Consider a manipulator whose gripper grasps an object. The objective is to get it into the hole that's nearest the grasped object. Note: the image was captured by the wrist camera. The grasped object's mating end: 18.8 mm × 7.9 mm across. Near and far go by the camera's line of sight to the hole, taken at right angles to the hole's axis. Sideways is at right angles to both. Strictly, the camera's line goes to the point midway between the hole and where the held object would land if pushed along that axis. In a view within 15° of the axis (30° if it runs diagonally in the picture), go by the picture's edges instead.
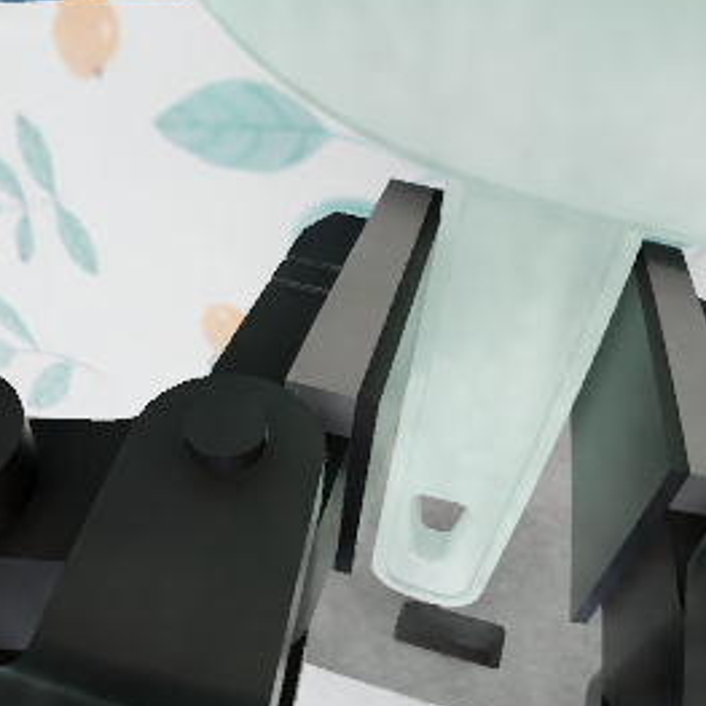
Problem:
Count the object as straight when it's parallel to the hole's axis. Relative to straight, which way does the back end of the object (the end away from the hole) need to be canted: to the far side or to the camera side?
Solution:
Far side

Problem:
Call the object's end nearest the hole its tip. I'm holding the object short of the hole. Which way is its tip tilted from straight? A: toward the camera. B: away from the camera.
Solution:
B

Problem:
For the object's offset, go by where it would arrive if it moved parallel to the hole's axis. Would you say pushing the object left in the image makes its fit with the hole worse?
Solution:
Yes

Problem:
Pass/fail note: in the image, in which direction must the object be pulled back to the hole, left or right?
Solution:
Right

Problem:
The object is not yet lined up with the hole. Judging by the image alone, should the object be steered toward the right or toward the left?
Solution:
Toward the right
